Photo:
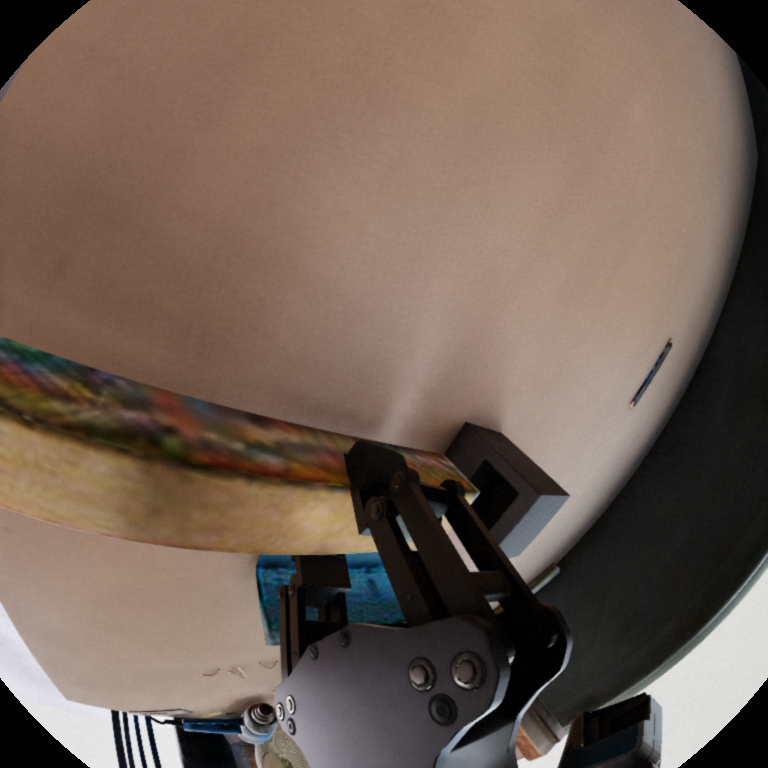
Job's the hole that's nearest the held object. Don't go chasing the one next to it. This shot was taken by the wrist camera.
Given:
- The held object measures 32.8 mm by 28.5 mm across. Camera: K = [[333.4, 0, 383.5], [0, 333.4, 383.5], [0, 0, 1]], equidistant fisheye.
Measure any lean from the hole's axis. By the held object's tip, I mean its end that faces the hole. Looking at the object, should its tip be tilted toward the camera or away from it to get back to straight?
toward

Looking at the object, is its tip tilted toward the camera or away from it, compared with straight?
away

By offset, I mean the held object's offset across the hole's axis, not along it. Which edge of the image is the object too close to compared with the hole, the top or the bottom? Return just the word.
bottom

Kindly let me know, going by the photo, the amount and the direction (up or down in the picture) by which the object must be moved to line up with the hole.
Up, 0.8 mm

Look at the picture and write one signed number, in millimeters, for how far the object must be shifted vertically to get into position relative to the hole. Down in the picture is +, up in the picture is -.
-0.8 mm
